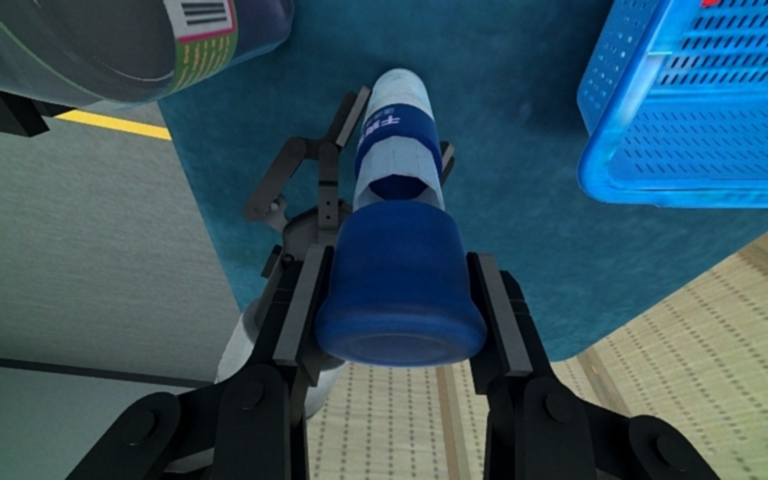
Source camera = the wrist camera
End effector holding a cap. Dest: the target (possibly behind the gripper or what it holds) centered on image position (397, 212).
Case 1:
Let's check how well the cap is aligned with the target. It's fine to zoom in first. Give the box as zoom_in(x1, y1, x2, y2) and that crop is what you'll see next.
zoom_in(330, 110, 610, 390)
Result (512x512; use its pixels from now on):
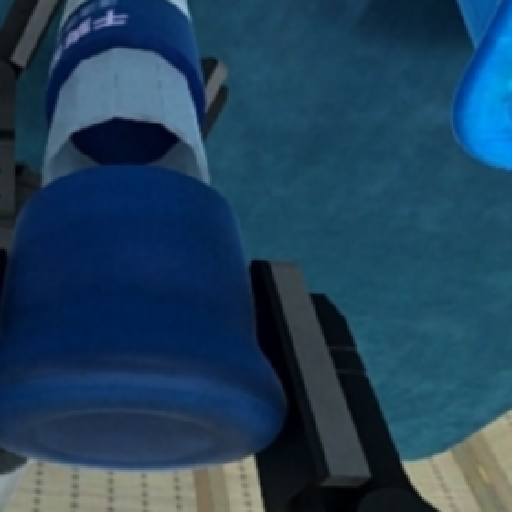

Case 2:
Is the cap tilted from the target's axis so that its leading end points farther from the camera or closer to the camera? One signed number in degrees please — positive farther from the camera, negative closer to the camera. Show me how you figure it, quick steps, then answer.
If it were straight, the cap would be seen about 43° from end-on
It's seen about 53° from end-on
Its rear end leans 53 - 43 = 10° farther from the camera, so its leading end points closer to the camera
Final answer: -10

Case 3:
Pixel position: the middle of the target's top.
[123, 187]

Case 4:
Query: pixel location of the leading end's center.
[125, 245]

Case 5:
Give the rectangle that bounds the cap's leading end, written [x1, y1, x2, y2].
[14, 164, 240, 300]

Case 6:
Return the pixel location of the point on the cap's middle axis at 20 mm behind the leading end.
[125, 334]

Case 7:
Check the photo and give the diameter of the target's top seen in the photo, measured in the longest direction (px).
169

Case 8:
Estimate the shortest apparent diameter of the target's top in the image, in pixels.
136

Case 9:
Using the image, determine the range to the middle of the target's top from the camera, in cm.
11.2 cm

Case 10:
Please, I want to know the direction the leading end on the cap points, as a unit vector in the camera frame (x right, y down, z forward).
[0.04, -0.79, 0.61]

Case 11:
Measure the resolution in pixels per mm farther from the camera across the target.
3.4

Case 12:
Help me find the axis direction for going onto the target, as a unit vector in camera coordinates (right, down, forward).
[0.05, -0.68, 0.74]

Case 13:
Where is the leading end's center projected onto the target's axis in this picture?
[123, 244]

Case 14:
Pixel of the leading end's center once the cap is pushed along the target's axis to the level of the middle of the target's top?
[126, 187]
